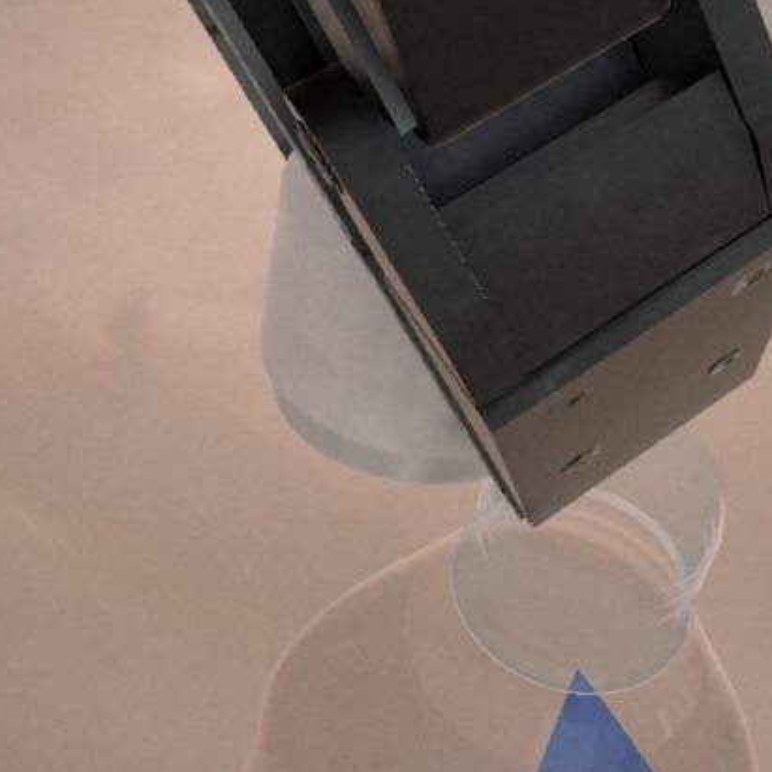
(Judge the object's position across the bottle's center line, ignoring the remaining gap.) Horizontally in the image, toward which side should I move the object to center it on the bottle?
The right.
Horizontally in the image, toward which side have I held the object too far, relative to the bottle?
The left.
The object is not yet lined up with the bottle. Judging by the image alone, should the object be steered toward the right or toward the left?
Toward the right
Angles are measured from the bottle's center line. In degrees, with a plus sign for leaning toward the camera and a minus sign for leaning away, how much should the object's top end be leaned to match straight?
+4.8°
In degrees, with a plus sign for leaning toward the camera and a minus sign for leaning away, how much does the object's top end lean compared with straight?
-4.8°
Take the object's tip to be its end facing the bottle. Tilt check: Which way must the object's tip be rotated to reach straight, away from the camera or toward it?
The tip must be rotated 4.8° away from the camera.
